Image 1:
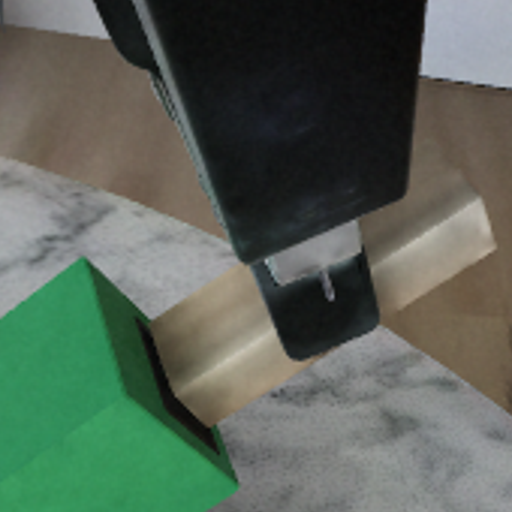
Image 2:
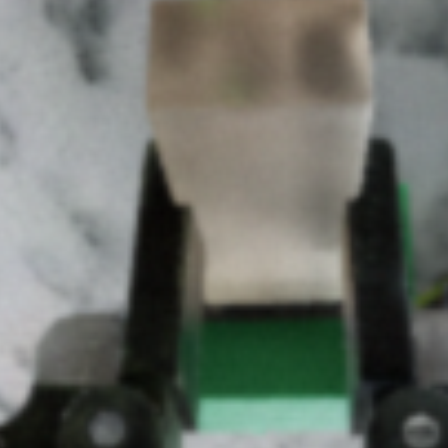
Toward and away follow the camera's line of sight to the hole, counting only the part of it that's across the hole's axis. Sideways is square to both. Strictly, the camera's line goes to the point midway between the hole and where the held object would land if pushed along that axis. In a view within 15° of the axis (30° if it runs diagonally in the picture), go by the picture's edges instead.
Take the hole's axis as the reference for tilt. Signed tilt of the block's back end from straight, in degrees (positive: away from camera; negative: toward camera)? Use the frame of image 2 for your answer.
+3°
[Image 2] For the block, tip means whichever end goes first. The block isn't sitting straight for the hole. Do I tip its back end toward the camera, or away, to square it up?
Toward
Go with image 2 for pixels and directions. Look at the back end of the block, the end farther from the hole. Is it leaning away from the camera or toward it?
Away
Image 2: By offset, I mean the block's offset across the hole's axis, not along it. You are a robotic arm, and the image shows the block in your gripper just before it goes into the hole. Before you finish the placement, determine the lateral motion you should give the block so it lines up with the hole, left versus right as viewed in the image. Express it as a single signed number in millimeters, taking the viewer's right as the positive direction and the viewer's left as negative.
+2 mm
